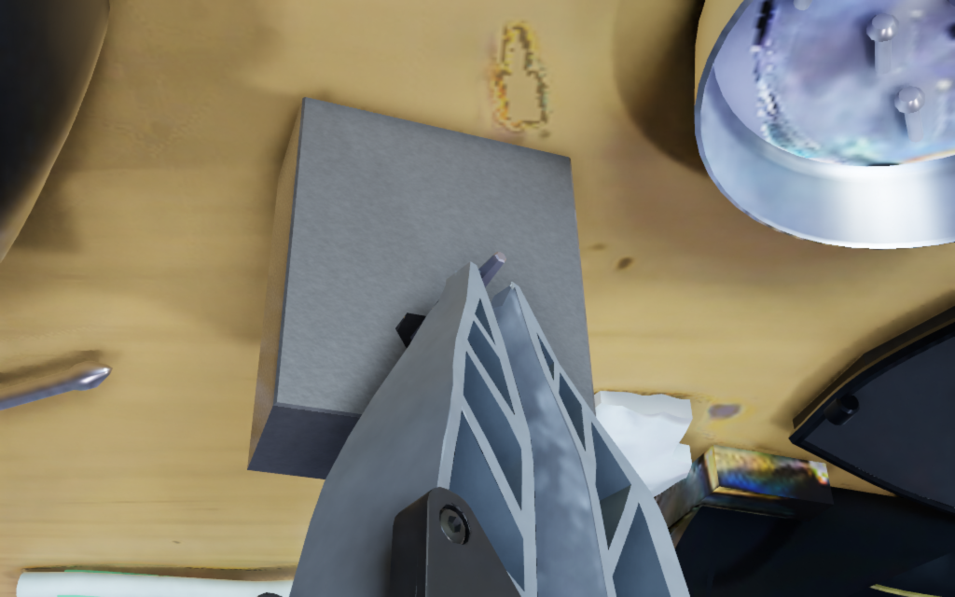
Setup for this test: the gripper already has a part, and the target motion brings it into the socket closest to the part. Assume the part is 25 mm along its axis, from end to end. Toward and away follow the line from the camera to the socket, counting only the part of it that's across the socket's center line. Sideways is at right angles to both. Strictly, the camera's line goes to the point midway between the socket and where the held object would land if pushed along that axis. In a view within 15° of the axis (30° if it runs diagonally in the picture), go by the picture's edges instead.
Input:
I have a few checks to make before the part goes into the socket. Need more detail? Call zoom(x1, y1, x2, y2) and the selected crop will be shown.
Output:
zoom(330, 240, 530, 440)
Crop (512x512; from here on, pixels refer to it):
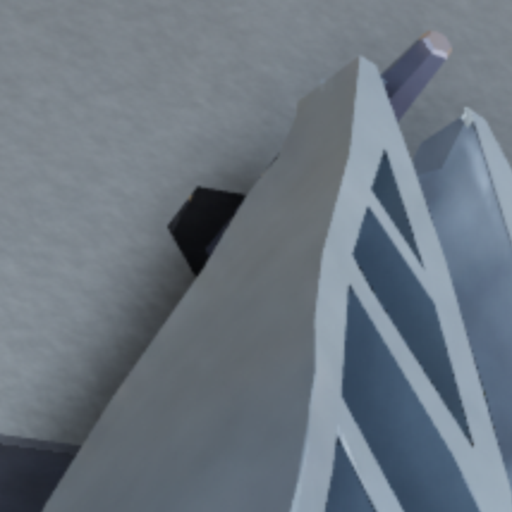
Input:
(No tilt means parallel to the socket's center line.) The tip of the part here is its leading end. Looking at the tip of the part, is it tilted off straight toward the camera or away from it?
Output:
Toward
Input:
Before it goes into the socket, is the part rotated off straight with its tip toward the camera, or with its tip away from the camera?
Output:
It's rotated with its tip toward the camera.
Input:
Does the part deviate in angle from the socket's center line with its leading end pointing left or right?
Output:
Left
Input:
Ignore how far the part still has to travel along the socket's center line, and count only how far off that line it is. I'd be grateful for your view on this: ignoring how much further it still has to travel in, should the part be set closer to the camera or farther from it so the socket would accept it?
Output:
farther
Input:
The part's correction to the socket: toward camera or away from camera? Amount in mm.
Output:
Away from camera, 3 mm.
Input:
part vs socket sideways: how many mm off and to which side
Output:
2 mm, right
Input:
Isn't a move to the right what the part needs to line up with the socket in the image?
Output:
No
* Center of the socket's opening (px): [226, 236]
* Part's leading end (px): [249, 269]
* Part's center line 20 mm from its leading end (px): [395, 84]
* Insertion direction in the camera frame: [-0.34, 0.54, 0.77]
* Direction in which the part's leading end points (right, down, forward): [-0.47, 0.60, 0.65]
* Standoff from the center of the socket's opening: 2 mm
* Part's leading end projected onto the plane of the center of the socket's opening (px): [239, 287]
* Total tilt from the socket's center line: 11 deg
